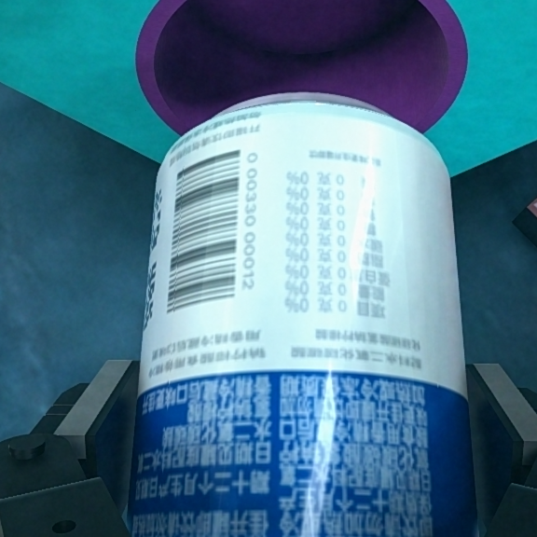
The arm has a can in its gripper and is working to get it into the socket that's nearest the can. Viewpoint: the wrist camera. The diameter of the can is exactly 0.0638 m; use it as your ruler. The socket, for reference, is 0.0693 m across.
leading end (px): [302, 154]
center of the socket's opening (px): [300, 80]
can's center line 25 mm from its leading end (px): [302, 256]
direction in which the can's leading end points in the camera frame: [0.01, -0.93, 0.37]
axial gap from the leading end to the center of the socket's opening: 21 mm
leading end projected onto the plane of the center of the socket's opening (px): [302, 80]
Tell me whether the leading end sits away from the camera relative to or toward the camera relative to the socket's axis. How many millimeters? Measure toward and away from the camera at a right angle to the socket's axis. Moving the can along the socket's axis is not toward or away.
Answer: 0 mm
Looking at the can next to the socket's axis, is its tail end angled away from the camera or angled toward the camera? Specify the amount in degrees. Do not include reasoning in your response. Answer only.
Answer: 4° away
